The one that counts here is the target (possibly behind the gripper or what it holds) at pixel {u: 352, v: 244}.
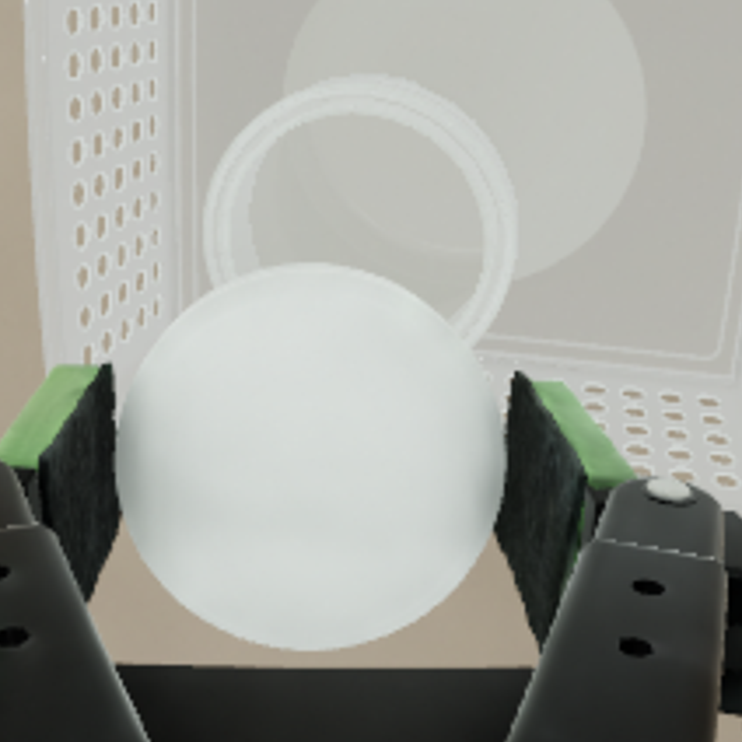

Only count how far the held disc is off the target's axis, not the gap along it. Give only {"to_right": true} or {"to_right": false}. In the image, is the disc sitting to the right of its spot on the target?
{"to_right": false}

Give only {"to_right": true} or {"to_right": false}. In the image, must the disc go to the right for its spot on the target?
{"to_right": true}

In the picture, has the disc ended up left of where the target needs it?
Yes

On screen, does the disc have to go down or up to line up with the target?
Up

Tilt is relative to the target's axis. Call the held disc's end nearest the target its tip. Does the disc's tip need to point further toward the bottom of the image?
No

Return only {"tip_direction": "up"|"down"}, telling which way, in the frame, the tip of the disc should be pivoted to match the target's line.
{"tip_direction": "up"}

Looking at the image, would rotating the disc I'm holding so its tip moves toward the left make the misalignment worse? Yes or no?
Yes

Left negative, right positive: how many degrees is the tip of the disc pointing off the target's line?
-14°

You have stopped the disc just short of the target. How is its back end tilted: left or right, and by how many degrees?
Right, 14°
